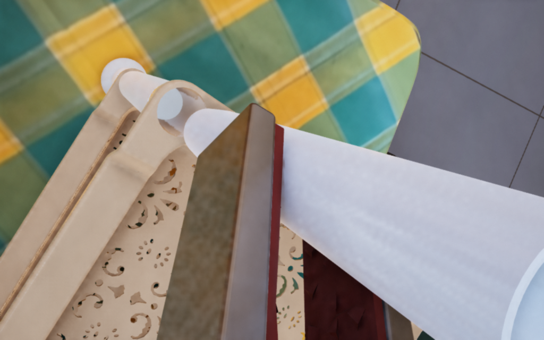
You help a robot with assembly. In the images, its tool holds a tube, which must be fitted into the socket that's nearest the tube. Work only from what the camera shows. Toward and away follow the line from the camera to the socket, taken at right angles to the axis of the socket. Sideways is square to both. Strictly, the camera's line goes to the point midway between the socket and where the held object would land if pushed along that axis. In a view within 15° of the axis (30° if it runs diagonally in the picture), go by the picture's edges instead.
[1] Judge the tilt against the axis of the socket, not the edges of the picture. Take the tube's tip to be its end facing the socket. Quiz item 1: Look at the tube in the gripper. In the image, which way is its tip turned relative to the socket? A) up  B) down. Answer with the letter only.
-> B
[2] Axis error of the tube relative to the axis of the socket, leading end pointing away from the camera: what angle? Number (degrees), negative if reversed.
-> 1
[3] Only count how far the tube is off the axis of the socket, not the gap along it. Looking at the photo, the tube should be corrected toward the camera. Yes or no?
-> Yes
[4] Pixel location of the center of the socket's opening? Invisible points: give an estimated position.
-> x=182, y=112
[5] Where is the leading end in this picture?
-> x=207, y=132
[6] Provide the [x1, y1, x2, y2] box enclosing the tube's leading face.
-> [183, 108, 230, 156]
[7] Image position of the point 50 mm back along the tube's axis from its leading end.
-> x=268, y=163
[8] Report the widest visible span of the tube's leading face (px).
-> 49 px
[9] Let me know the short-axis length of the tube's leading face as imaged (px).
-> 47 px
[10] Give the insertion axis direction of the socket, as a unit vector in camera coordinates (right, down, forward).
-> [-0.39, -0.23, 0.89]
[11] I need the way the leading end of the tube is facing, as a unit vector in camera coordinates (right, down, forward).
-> [-0.39, -0.20, 0.90]
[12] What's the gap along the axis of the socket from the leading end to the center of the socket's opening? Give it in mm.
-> Can't tell exactly when looking along the axis: roughly 4 to 21 mm. A look from the side would help.
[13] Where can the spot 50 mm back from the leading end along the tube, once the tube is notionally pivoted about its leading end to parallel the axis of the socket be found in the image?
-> x=267, y=169
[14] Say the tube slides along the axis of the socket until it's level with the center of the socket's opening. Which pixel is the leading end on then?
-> x=197, y=126
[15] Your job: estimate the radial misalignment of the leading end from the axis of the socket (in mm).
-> 7.2 mm
